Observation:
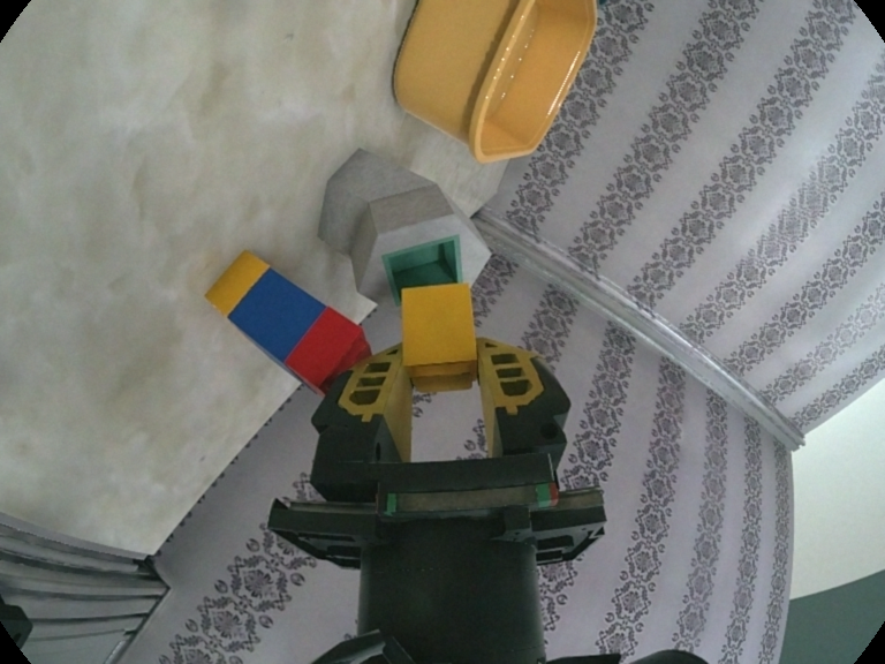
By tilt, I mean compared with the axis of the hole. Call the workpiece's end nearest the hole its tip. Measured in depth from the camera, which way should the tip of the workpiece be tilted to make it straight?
Away from the camera
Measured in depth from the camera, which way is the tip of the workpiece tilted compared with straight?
Toward the camera
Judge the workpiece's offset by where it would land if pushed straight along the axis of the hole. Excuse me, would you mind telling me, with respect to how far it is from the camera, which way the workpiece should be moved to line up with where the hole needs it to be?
Farther from the camera
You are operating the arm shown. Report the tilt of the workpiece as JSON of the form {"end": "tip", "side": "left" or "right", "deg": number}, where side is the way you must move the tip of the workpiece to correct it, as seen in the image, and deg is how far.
{"end": "tip", "side": "left", "deg": 15}
